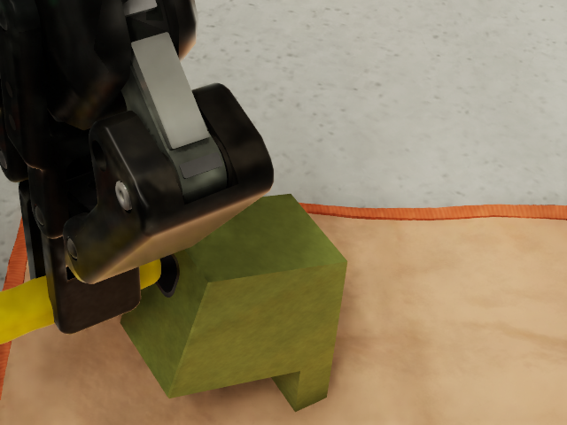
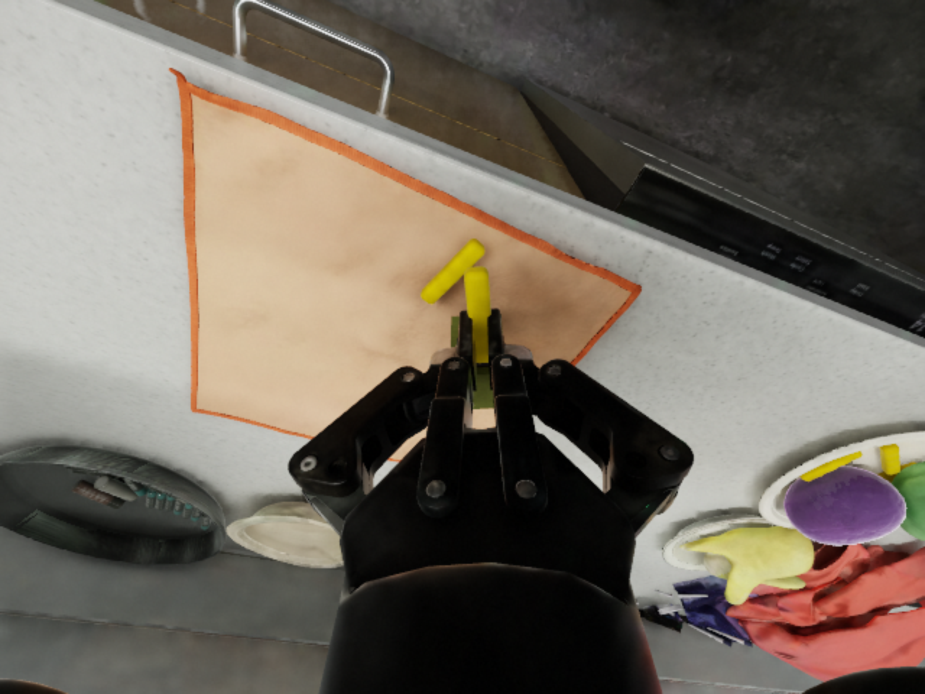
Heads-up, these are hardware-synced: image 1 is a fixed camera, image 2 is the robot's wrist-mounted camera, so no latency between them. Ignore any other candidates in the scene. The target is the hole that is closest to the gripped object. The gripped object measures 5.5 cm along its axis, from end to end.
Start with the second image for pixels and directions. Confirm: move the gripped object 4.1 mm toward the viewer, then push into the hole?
No. That move goes the wrong way. Swing the gripped object's rear end 17° toward the viewer, pivoting on its leading end. Shift the gripped object 4.1 mm away from the viewer. Then guide it straight in.
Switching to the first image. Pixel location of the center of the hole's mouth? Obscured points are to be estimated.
[164, 268]
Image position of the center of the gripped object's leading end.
[155, 258]
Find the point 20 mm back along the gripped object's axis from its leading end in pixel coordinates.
[85, 284]
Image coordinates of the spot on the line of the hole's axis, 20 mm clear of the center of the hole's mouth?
[96, 277]
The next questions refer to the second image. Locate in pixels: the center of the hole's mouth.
[483, 357]
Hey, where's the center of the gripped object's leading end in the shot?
[483, 359]
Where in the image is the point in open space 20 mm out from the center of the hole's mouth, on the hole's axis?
[481, 336]
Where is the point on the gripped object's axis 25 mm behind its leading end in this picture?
[480, 322]
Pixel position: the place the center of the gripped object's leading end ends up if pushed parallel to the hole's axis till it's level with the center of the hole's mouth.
[483, 363]
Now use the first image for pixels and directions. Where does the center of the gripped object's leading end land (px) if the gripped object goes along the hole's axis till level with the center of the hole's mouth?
[168, 256]
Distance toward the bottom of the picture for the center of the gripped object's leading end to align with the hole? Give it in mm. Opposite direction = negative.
2.9
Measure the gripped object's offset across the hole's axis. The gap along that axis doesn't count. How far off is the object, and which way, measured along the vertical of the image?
2.9 mm toward the top
